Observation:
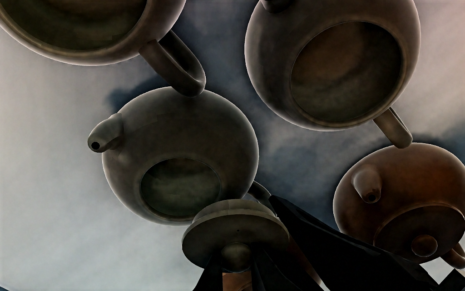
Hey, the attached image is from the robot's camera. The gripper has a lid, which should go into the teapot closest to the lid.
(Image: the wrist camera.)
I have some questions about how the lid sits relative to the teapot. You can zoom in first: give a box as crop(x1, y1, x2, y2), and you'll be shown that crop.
crop(80, 21, 350, 291)
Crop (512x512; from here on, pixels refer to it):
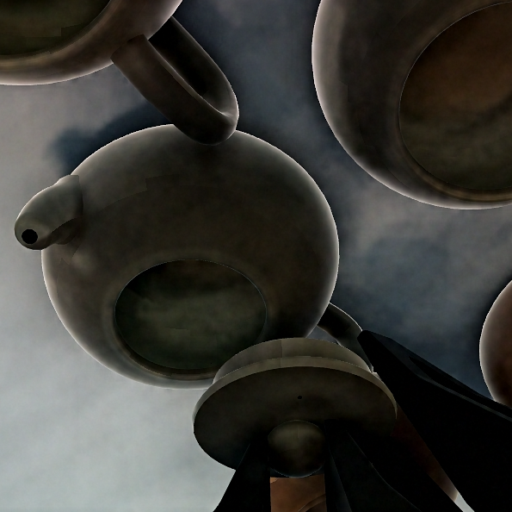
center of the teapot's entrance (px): (191, 321)
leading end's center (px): (292, 386)
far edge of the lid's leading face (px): (290, 429)
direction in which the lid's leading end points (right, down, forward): [-0.05, -0.70, 0.71]

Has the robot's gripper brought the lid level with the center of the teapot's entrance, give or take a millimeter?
no
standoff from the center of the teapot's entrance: 28.8 mm
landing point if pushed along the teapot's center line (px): (284, 301)
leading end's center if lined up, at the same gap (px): (187, 408)

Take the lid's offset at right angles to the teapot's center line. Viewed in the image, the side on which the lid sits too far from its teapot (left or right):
Right

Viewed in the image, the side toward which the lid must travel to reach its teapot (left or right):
Left

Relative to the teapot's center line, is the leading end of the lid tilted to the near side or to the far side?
near side

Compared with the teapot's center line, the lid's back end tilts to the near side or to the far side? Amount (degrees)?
8 degrees to the far side

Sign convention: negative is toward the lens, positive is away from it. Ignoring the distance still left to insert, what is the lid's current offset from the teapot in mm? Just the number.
-6.0
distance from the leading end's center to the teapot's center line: 24.5 mm
